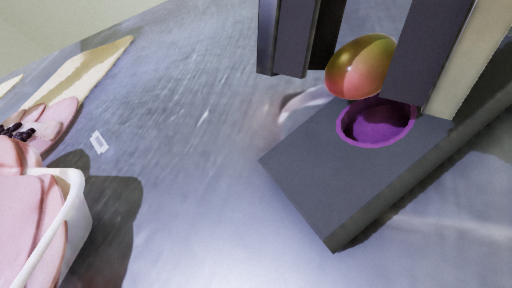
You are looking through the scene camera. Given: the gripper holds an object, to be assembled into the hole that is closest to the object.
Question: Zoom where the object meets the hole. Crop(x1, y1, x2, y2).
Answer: crop(270, 0, 430, 160)
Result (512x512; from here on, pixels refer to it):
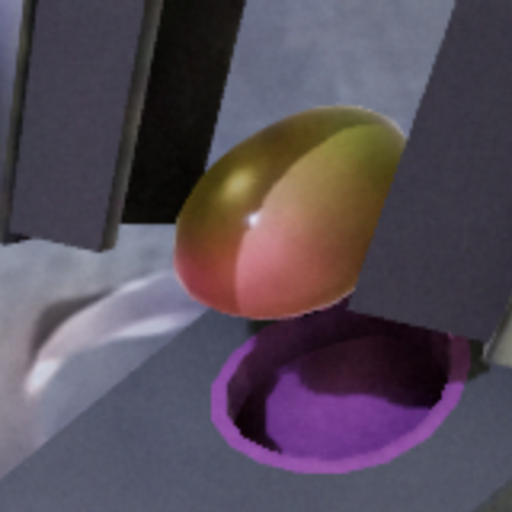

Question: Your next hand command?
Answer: Swing the object's back end 4° away from the camera, pivoting on its bottom. Shift the object 2.2 mm right and 0.6 mm toward the camera. Then slide it straight in.
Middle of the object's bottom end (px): [295, 237]
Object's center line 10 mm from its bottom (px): [281, 143]
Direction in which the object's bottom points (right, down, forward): [0.44, 0.50, 0.74]
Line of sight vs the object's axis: 46°
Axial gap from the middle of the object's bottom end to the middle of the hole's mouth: 18.0 mm
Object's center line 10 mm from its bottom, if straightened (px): [283, 137]
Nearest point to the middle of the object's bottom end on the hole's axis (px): [324, 236]
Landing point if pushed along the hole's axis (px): [310, 371]
